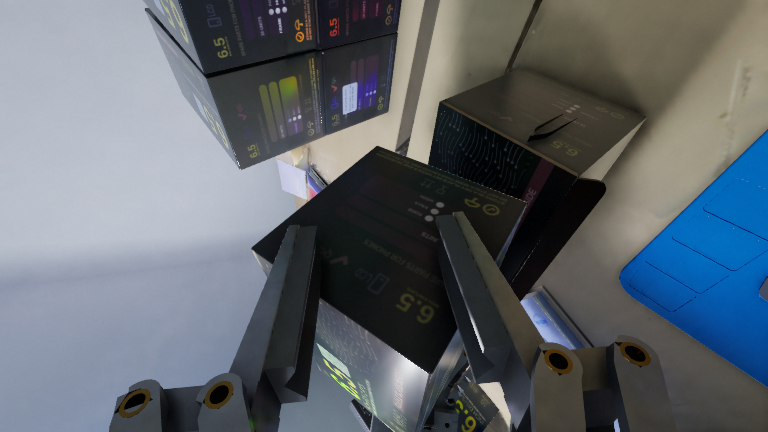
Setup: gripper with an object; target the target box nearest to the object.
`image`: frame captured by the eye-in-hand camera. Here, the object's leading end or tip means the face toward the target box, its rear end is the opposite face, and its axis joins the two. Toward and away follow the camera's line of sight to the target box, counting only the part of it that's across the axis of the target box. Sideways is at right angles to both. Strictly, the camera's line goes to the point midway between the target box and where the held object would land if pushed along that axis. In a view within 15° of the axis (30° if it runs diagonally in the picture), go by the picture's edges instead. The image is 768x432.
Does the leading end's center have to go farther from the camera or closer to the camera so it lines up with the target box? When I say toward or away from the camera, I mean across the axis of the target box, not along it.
closer

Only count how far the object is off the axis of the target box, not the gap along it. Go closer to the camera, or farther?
Closer.

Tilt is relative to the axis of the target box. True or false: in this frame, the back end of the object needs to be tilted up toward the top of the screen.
True

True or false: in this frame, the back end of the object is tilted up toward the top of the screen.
False

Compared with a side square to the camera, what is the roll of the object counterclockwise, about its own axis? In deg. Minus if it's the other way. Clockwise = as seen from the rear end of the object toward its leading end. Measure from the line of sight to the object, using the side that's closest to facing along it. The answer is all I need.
+15.4

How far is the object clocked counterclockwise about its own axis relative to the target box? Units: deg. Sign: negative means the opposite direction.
+3.5

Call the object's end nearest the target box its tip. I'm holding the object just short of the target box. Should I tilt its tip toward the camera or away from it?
Toward the camera.

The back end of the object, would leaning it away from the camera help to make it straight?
Yes

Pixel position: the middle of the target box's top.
(464, 231)

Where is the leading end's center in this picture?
(431, 259)

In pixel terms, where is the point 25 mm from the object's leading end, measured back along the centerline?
(414, 282)

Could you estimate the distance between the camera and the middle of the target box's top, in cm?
24.6 cm

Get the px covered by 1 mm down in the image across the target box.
1.3

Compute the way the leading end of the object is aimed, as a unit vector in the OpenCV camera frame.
[0.57, -0.61, 0.55]

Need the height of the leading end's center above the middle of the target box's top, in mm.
29.0

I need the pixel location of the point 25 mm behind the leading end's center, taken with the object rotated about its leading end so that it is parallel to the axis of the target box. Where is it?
(408, 276)

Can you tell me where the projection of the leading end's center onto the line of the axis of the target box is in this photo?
(438, 250)
